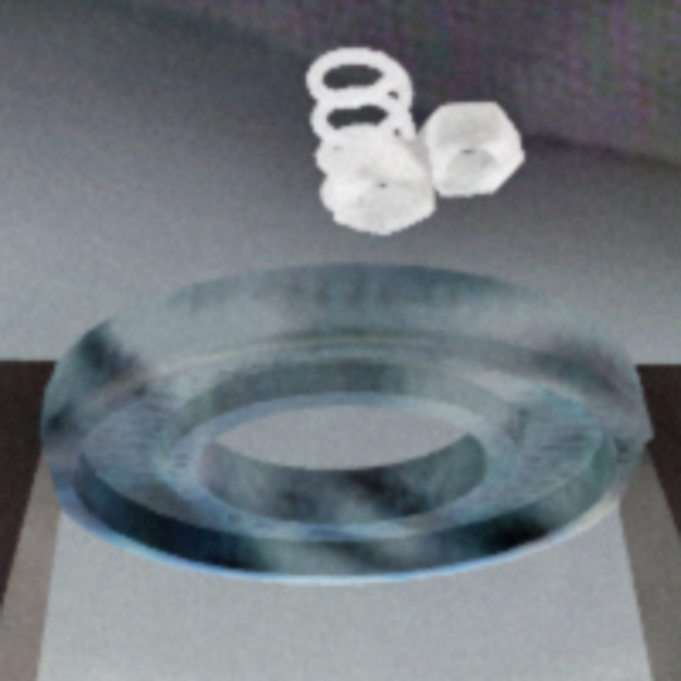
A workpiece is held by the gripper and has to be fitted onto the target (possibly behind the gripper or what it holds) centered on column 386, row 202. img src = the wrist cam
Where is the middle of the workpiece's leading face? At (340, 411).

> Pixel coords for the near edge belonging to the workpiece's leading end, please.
(310, 263)
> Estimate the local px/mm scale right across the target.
11.1
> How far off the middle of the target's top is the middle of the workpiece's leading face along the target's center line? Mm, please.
23.1 mm
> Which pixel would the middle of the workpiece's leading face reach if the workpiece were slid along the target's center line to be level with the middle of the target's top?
(316, 197)
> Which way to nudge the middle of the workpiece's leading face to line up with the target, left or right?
Right
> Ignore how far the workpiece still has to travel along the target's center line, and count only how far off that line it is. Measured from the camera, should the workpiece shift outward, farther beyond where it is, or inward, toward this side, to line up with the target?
Outward
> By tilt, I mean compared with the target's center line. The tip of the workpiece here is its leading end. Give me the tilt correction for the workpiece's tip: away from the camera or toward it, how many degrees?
Away from the camera, 8°
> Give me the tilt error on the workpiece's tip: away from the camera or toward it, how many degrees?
Toward the camera, 8°
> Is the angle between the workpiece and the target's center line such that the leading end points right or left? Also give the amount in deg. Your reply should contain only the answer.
4 degrees right
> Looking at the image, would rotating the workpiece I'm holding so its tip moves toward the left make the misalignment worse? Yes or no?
No
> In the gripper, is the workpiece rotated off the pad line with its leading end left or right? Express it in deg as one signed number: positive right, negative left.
-1
